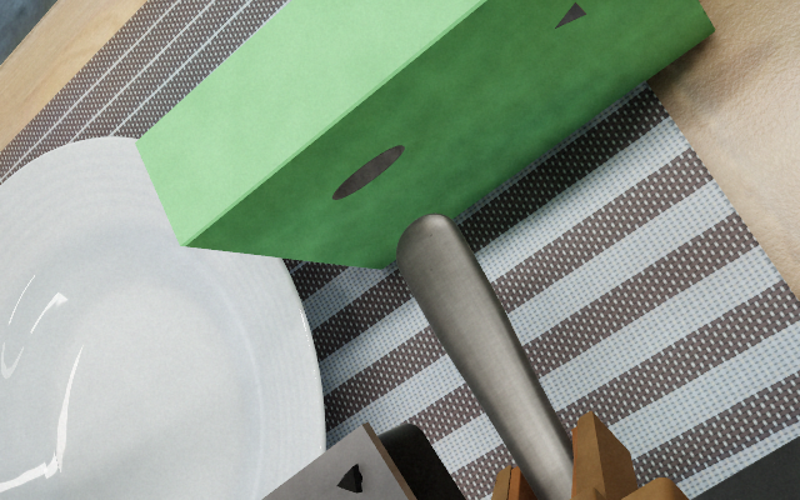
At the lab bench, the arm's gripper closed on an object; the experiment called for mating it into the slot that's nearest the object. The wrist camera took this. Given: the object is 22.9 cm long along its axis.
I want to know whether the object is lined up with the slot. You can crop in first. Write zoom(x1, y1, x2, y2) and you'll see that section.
zoom(260, 60, 670, 470)
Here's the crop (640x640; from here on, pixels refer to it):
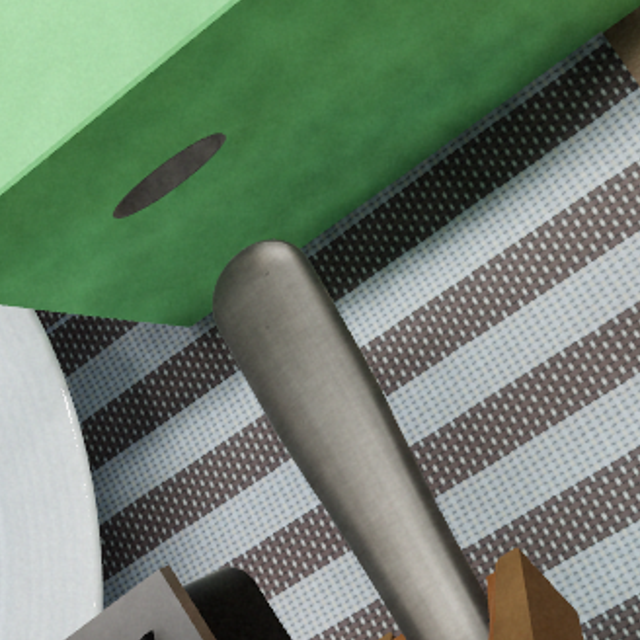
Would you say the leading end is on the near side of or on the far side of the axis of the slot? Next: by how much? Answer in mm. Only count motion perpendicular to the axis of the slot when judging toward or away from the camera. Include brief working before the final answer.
Leading end at [240, 253], slot at [168, 176]
Gap along the axis ≈ 16.8 mm
Pushed straight in, it lands at [195, 172]
Its miss has a component of 9.1 px to the far side
Scale that way ≈ 2.4 px/mm
Offset = 9.1 / 2.4 = 3.8 mm
Final answer: far side, 3.8 mm
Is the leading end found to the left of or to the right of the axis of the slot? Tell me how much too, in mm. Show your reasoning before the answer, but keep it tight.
Leading end at [240, 253], slot at [168, 176]
Gap along the axis ≈ 16.8 mm
Pushed straight in, it lands at [195, 172]
Its miss has a component of 26.4 px right
Scale that way ≈ 5.93 px/mm
Offset = 26.4 / 5.93 = 4.5 mm
Final answer: right, 4.5 mm
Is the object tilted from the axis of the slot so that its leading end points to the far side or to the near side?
far side
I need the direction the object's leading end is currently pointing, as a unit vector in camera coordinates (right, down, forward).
[-0.42, -0.79, 0.45]
